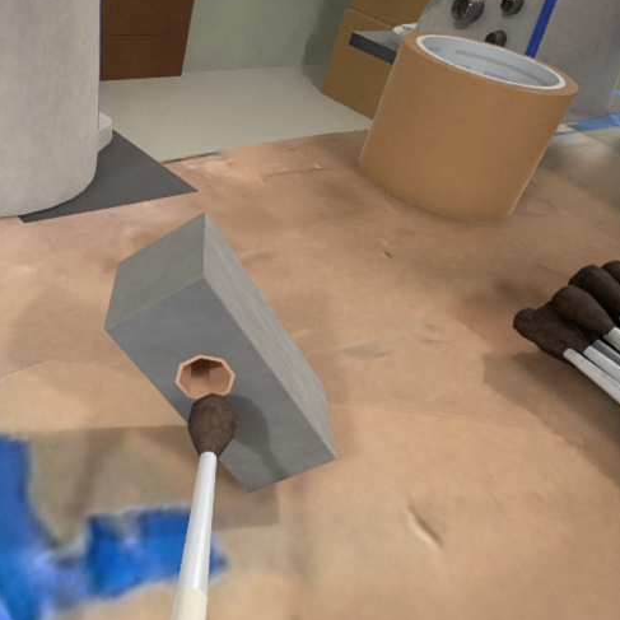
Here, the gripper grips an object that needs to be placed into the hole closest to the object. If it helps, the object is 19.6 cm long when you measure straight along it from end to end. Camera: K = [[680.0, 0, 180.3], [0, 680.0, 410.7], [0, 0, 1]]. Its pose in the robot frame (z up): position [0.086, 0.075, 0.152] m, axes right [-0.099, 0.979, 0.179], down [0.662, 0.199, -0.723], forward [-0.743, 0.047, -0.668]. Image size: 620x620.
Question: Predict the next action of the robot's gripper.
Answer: Tilt the object's tail end 4° right and 3° to the far side, pivoting on its leading end. Shift the object 2.6 mm left and 1.8 mm to the near side. Then slide it straight in.

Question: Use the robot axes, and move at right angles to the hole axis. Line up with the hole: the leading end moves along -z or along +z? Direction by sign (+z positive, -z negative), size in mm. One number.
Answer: 1.2

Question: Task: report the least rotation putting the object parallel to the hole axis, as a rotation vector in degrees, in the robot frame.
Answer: [0, 2, 5]

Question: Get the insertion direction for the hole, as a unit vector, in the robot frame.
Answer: [-1.00, -0.06, 0.00]

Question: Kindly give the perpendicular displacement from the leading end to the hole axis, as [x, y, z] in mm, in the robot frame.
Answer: [0.2, -2.9, 1.2]

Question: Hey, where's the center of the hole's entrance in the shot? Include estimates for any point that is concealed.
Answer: (205, 378)

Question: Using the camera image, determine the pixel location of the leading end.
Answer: (215, 403)

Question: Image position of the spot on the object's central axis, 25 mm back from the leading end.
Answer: (206, 473)

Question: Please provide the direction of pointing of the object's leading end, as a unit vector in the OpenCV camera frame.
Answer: [0.12, -0.63, 0.76]

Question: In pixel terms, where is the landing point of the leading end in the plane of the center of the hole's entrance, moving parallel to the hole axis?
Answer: (215, 384)
